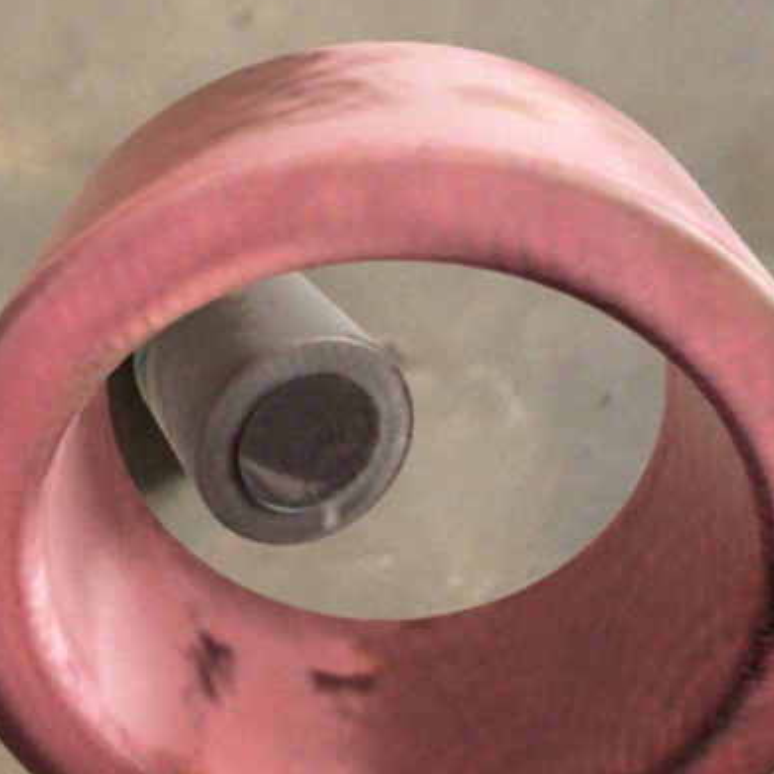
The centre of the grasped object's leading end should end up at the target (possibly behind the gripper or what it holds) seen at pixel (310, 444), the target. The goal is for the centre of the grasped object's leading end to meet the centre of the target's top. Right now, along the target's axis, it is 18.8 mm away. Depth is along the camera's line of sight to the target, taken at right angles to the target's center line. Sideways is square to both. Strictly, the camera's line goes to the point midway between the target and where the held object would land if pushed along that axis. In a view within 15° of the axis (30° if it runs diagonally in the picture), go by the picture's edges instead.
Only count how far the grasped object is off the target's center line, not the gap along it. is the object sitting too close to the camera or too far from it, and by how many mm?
too close to the camera, 13 mm

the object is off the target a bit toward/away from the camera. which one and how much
toward, 13 mm

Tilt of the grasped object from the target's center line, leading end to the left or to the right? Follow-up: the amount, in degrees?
Right, 21.2°

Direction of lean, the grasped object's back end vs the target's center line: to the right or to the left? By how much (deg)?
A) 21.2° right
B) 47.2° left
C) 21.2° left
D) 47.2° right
C

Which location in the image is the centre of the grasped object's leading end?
(382, 396)

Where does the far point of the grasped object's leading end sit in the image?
(557, 637)

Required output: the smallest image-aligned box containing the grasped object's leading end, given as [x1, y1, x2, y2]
[26, 38, 750, 674]

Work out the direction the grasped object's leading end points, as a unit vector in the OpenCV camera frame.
[0.04, -0.40, 0.92]

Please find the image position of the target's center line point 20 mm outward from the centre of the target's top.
(386, 538)

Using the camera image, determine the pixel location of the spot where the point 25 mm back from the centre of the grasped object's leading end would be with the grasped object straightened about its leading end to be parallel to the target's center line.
(523, 537)

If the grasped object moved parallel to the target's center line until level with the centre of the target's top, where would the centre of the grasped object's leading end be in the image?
(309, 323)

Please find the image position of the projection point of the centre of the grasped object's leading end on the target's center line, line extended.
(380, 531)
